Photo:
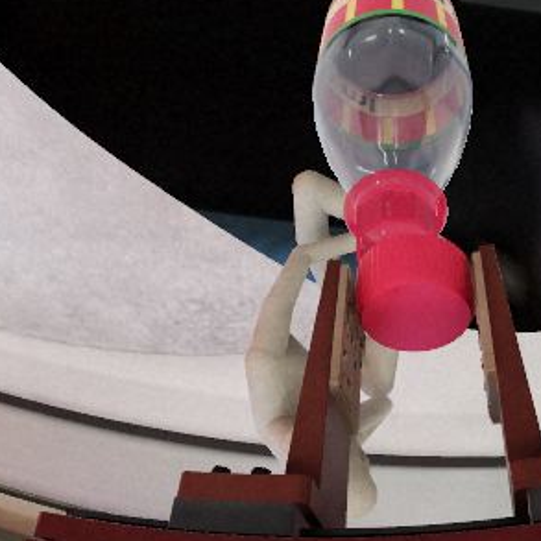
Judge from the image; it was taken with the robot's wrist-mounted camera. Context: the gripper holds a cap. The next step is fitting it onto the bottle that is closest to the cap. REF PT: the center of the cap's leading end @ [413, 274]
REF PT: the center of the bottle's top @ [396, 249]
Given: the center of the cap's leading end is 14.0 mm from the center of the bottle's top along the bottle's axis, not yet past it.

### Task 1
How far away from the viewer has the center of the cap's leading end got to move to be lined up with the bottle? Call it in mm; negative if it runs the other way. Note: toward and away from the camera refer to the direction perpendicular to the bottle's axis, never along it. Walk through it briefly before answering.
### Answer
Leading end at [413, 274], bottle at [396, 249]
Gap along the axis ≈ 14.0 mm
Pushed straight on, it lands at [411, 239]
Its miss has a component of 8.7 px toward the viewer
Scale that way ≈ 2.57 px/mm
Offset = 8.7 / 2.57 = 3.4 mm
Answer: 3.4
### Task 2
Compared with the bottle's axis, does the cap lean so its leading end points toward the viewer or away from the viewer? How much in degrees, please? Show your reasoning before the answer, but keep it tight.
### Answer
If it were straight, the cap would be seen about 45° from end-on
It's seen about 46° from end-on
Its back end leans 46 - 45 = 1° away from the viewer, so its leading end points toward the viewer
Answer: Toward, 1°
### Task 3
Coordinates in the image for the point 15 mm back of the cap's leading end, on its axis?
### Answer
[416, 316]
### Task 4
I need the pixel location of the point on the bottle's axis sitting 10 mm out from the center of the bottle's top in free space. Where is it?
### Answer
[397, 273]
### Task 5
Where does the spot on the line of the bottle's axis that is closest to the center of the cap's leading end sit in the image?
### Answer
[397, 283]
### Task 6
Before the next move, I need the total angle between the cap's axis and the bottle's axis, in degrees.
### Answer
1°
